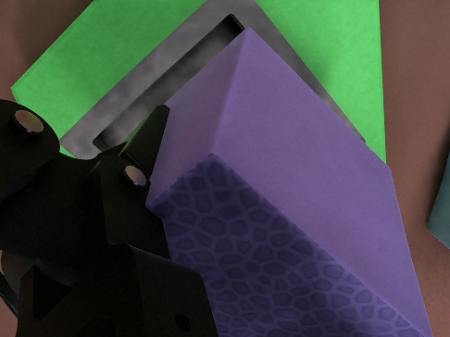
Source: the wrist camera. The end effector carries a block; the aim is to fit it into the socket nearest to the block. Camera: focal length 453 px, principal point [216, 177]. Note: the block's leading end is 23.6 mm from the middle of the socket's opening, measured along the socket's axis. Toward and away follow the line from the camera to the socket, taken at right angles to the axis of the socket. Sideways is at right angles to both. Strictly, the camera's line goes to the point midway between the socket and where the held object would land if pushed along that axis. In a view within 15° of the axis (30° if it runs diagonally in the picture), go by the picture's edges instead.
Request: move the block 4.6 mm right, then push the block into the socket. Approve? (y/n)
No. That move goes the wrong way. Swing the block's back end 21 degrees right and 3 degrees toward the camera, pivoting on its leading end. Turn it 6 degrees clockwise, as seen from its back end. Move the block 4.6 mm left. Then push it straight in.
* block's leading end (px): [246, 160]
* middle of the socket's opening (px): [221, 142]
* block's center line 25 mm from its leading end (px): [238, 213]
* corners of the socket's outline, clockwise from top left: [90, 142], [228, 7], [339, 142], [215, 249]
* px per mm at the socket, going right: 2.8
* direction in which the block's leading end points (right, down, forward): [0.15, -0.59, 0.79]
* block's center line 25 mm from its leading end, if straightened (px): [268, 196]
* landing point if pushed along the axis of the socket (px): [232, 135]
